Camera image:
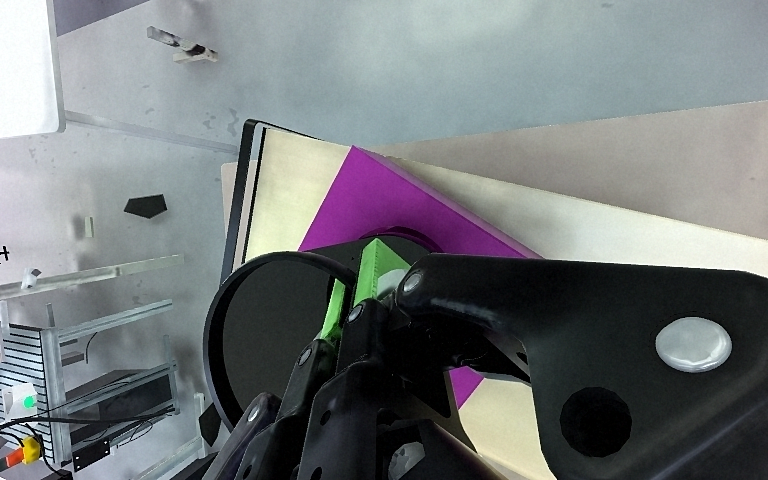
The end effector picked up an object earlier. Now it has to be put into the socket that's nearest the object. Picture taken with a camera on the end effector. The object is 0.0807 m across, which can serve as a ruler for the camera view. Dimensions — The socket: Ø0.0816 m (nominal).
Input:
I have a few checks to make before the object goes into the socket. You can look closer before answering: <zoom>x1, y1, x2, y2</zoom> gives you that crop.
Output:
<zoom>210, 80, 580, 450</zoom>
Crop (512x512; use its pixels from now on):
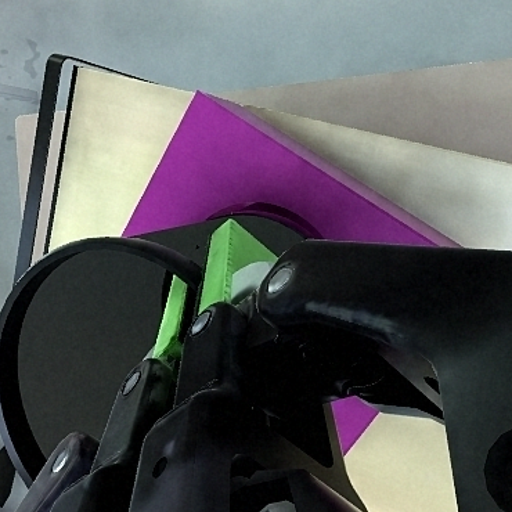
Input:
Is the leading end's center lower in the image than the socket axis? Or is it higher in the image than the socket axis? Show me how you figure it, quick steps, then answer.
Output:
Leading end at (253, 306), socket at (255, 291)
Gap along the axis ≈ 17.7 mm
Pushed straight in, it lands at (267, 296)
Its miss has a component of 4.4 px toward the bottom of the picture
Scale that way ≈ 2.16 px/mm
Offset = 4.4 / 2.16 = 2.0 mm
Answer: lower
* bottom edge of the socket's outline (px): (255, 377)
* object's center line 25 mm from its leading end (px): (230, 322)
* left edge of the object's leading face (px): (170, 297)
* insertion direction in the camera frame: [0.38, -0.08, 0.92]
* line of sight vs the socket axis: 24°
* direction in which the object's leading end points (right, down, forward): [0.38, -0.08, 0.92]
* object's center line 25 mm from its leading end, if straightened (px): (229, 322)
